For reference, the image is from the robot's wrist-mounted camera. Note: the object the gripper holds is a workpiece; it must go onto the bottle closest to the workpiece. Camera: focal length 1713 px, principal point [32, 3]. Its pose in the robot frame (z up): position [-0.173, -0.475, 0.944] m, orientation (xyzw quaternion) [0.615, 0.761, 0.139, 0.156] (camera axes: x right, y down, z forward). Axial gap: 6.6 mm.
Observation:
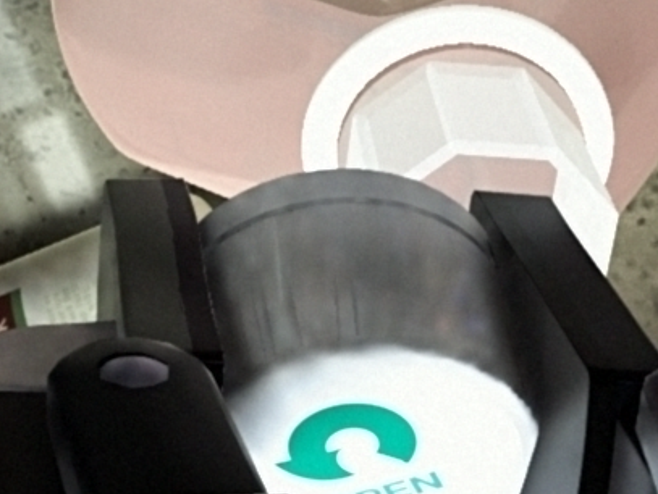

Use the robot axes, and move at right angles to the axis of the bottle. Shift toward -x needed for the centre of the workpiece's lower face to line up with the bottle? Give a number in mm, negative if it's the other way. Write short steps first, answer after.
Move to the right ≈ 15.2 mm, along [-0.47, 0.88, 0.00]
Move away from the viewer ≈ 3.4 mm, along [0.88, 0.47, 0.00]
x: 15.2 × -0.47 + 3.4 × 0.88 = -4.2 mm
So: 4.2
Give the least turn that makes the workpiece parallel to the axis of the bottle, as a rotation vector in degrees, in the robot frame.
[5, -11, 0]
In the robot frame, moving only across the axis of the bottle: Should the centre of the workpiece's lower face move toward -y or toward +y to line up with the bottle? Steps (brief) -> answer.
Move to the right ≈ 15.2 mm, along [-0.47, 0.88, 0.00]
Move away from the viewer ≈ 3.4 mm, along [0.88, 0.47, 0.00]
y: 15.2 × 0.88 + 3.4 × 0.47 = 15.0 mm
So: +y
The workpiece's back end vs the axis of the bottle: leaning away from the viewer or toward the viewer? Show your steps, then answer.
Leading end at [330, 291]
20 mm back along its center line: [357, 461]
If it were straight, that would be at [352, 424]
The difference has a component of 41.3 px away from the viewer
At about 9.69 px/mm, that's 41.3 / 9.69 = 4.3 mm
Its back end leans asin(4.3 / 20) = 12° that way, so its leading end points toward the viewer
So: Away
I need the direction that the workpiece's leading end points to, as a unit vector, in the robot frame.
[-0.20, -0.08, -0.98]
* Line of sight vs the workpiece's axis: 46 deg
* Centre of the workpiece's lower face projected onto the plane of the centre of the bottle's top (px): [324, 254]
